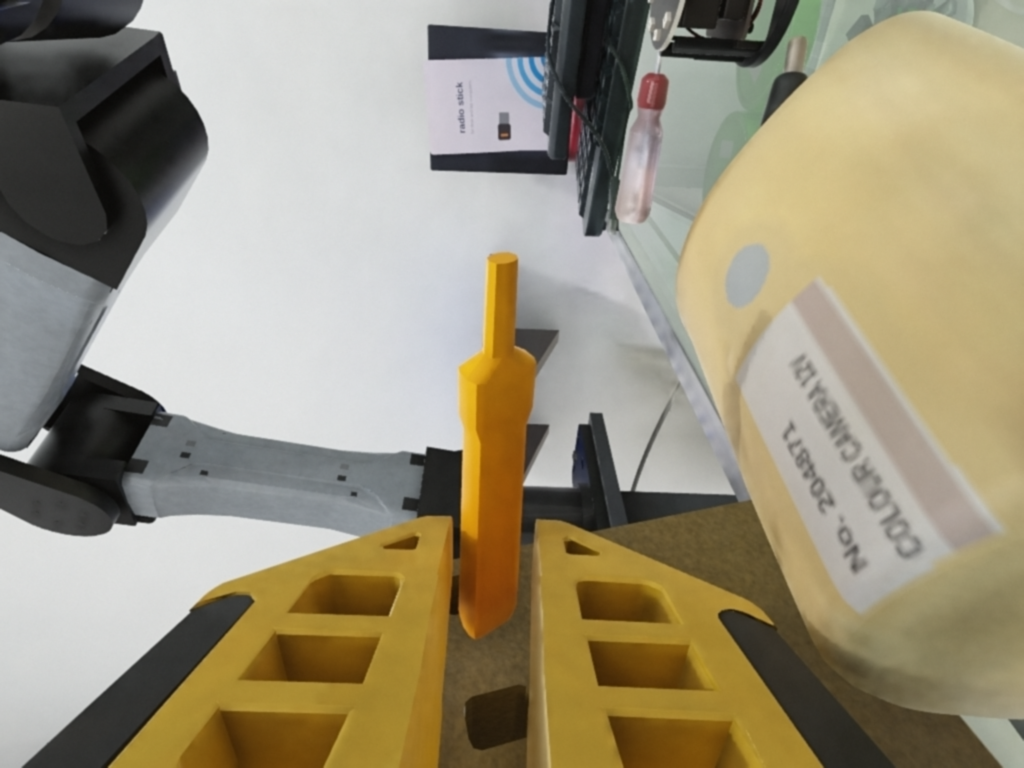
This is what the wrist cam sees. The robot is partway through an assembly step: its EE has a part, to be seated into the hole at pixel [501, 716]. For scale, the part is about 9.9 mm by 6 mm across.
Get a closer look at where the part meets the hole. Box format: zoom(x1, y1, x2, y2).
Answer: zoom(280, 328, 720, 768)
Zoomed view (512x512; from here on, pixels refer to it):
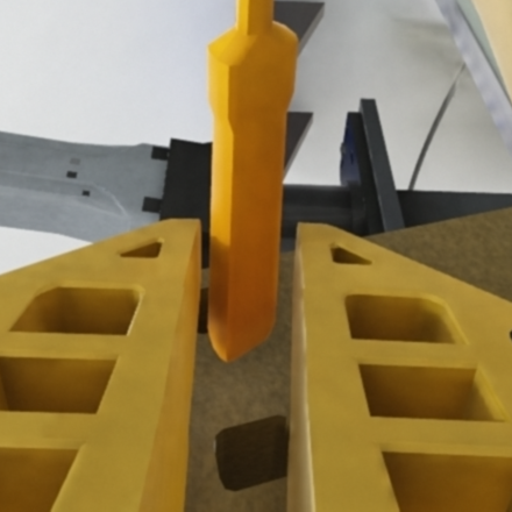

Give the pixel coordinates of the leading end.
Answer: (241, 337)

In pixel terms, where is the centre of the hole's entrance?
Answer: (257, 451)

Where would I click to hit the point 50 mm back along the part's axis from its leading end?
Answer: (250, 81)

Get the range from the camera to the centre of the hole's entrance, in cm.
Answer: 12.0 cm

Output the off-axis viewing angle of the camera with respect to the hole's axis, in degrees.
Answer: 22 degrees

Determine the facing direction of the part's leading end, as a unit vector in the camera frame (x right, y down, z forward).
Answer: [-0.05, 0.80, 0.60]

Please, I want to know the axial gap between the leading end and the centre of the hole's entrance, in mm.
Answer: 16.5 mm

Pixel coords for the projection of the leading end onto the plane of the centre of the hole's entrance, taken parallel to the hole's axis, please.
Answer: (239, 390)

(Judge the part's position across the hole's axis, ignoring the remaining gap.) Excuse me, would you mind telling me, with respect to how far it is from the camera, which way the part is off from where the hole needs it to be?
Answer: Too far from the camera

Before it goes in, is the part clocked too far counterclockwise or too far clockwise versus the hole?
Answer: counterclockwise

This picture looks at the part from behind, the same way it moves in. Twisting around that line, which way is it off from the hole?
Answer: Counterclockwise.

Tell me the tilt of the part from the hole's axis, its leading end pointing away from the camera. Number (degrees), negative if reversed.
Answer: 0

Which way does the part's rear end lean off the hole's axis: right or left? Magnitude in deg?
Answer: 0 degrees

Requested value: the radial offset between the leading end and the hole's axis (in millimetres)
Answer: 10.0 mm
